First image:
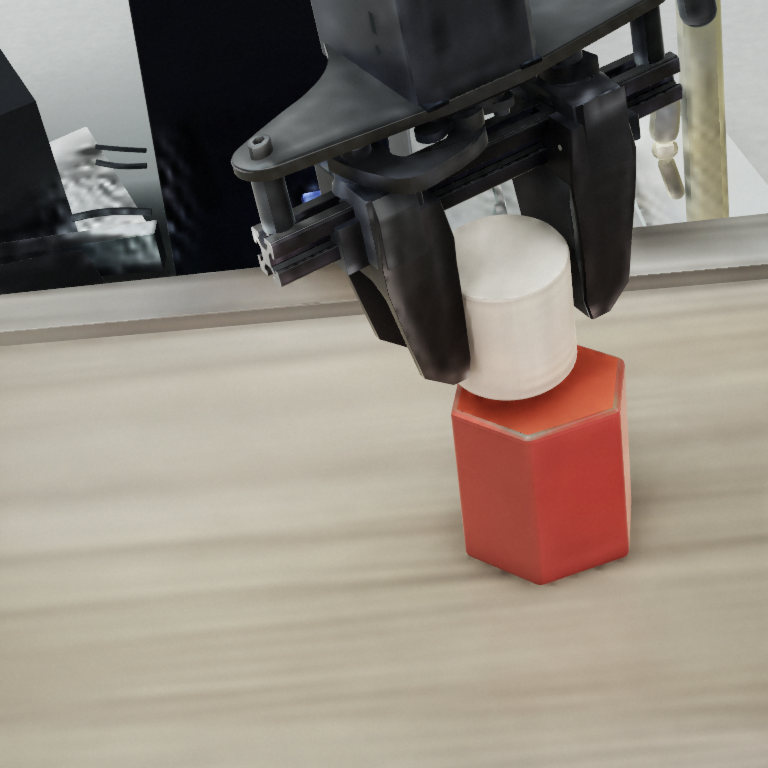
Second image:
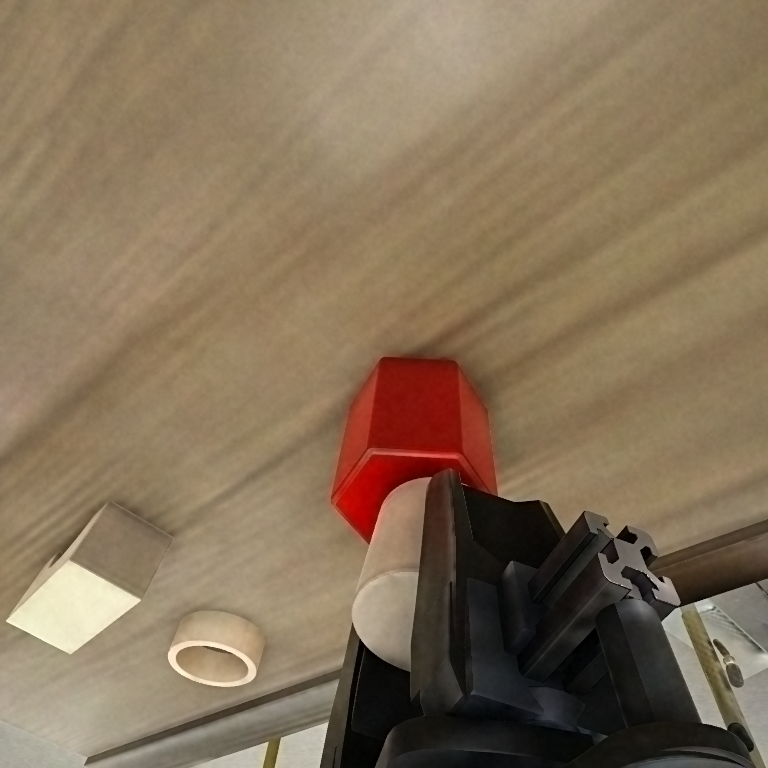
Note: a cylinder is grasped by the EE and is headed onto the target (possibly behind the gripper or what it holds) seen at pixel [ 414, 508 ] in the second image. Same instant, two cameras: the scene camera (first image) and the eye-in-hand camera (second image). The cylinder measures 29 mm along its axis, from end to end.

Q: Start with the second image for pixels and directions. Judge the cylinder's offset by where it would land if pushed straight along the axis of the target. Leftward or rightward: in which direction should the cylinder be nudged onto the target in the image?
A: Leftward
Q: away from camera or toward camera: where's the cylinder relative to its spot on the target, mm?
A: toward camera, 0.8 mm
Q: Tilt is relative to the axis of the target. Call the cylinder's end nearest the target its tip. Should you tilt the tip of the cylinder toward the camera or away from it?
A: toward
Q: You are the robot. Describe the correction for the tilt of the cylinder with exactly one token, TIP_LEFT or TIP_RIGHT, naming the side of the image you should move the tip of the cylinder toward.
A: TIP_LEFT
